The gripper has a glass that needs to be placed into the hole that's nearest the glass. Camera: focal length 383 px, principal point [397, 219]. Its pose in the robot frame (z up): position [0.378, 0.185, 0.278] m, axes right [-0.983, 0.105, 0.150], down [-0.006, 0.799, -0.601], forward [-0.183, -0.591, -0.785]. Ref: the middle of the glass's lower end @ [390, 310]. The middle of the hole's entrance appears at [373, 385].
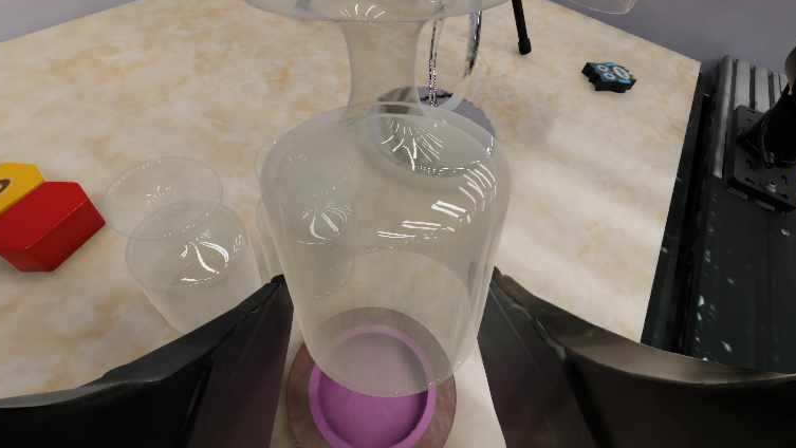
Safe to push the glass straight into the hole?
Not yet. Swing the glass's back end 9 degrees right and 11 degrees down in the image, pivoting on its lower end. Shift the glass 4.9 mm right. Then push it straight in.
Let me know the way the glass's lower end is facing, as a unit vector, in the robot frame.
[-0.13, 0.21, -0.97]
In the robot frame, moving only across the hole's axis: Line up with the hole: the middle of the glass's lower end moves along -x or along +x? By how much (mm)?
4.9 mm -x
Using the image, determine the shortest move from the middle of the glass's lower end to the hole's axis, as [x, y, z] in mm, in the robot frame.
[-4.9, 0.4, 0.0]
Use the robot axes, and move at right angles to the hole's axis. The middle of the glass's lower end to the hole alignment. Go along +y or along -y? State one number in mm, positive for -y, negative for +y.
-0.4
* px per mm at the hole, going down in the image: 1.7
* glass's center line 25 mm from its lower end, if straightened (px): [401, 279]
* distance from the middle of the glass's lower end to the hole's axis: 4.9 mm
